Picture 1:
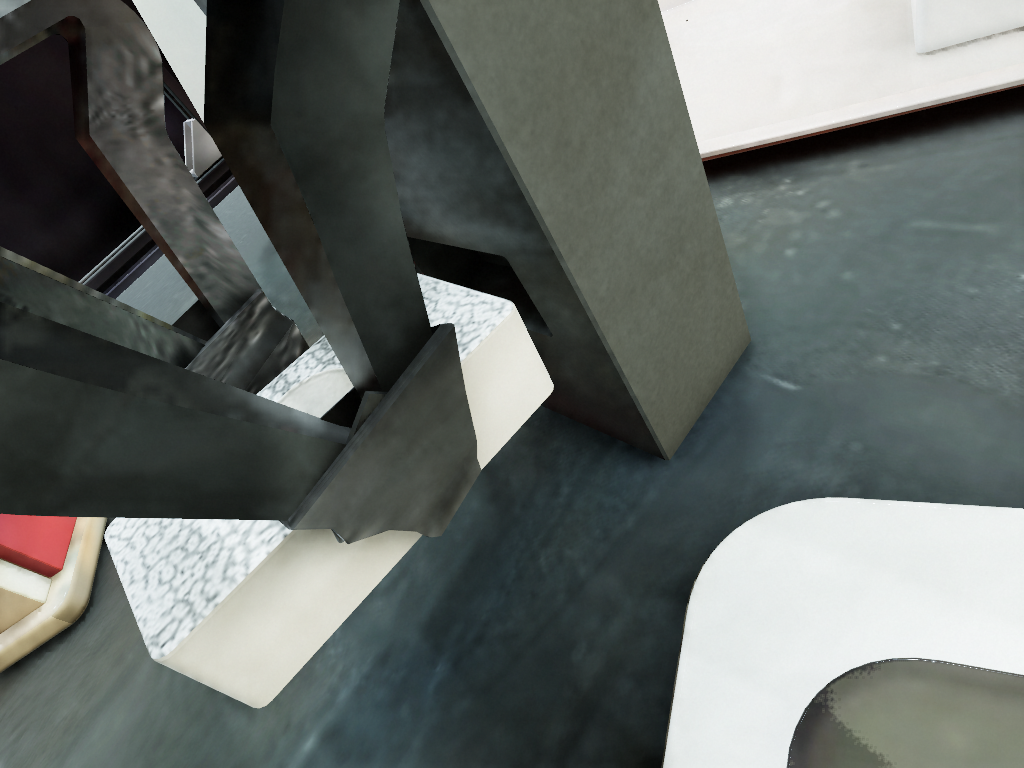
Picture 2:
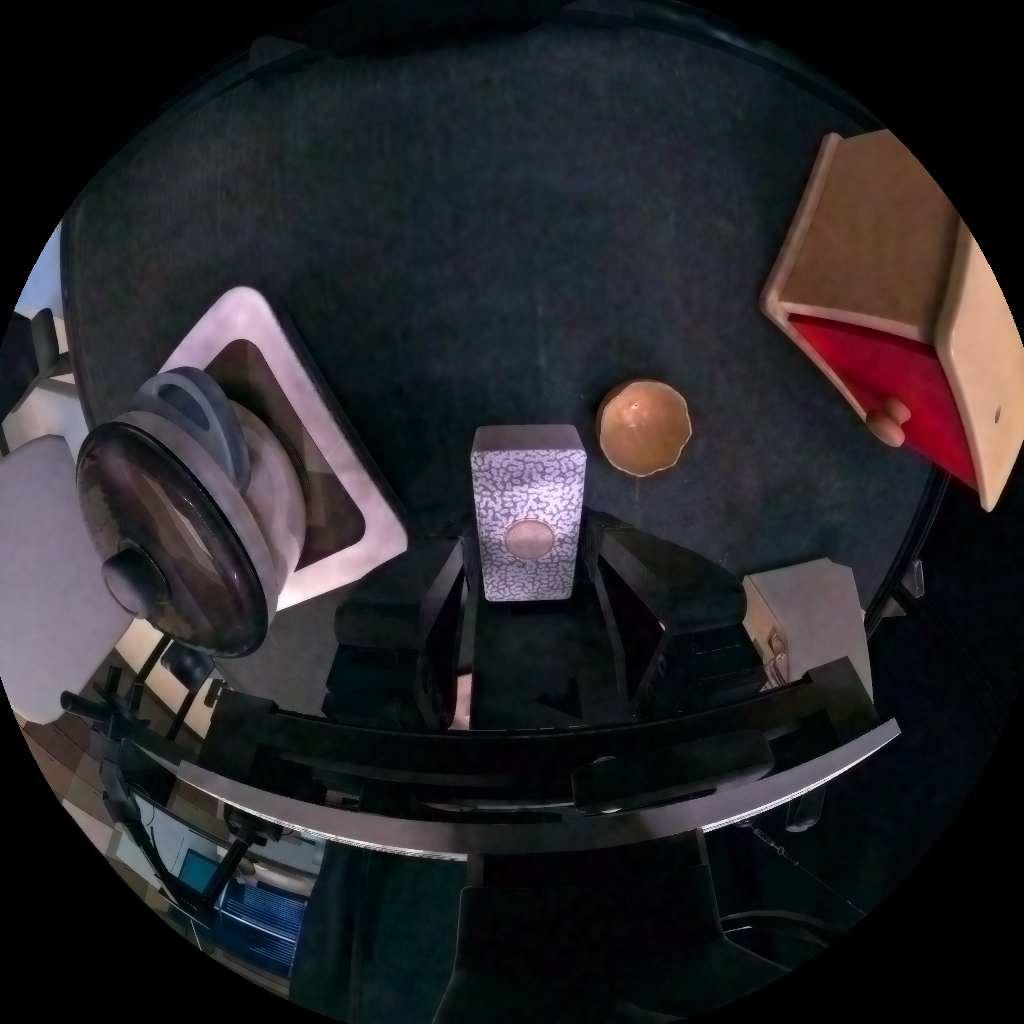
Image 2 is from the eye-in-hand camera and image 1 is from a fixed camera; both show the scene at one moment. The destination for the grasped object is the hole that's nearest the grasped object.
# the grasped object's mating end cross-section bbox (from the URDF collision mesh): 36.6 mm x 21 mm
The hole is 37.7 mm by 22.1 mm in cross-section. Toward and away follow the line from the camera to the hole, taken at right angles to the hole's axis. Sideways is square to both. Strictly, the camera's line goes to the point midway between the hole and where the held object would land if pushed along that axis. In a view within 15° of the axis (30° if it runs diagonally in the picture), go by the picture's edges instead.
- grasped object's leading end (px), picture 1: (476, 323)
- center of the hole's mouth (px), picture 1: (470, 283)
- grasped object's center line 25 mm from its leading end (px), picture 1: (384, 413)
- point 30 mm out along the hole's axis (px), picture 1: (375, 391)
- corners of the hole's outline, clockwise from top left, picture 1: (393, 234), (505, 256), (555, 338), (445, 303)
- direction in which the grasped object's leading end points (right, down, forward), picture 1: [0.65, -0.68, 0.33]
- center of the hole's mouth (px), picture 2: (549, 596)
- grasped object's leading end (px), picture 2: (527, 583)
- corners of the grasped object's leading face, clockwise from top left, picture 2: (488, 567), (564, 565), (570, 599), (486, 602)
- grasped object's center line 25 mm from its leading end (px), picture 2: (528, 541)
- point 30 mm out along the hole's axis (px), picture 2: (552, 543)
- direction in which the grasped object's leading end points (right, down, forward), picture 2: [0.02, 0.80, 0.60]
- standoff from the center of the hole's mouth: 8.3 mm
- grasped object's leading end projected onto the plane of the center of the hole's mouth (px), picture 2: (527, 596)
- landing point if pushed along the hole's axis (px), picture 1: (502, 293)

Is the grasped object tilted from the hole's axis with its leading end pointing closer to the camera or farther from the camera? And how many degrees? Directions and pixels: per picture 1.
3.2° farther

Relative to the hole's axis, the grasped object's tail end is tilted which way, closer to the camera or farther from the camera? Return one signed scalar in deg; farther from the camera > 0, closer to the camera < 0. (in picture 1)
-3.2

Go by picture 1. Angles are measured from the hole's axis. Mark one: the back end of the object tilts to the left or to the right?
left

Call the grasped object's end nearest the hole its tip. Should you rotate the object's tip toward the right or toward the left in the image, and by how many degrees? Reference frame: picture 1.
Toward the left, 5.1°

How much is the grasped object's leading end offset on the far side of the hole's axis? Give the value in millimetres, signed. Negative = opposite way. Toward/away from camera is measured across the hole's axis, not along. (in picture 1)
-8.1

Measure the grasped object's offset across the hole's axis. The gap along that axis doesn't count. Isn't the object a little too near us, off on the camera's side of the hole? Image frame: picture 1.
Yes

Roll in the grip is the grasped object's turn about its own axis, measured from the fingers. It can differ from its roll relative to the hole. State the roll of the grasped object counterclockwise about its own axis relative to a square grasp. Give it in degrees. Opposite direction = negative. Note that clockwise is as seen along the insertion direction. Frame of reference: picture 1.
0.1

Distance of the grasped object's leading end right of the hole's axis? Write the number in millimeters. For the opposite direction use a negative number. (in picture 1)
6.2

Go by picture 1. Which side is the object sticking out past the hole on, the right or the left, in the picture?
right

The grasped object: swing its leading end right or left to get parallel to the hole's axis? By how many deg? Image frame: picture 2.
0.9° right
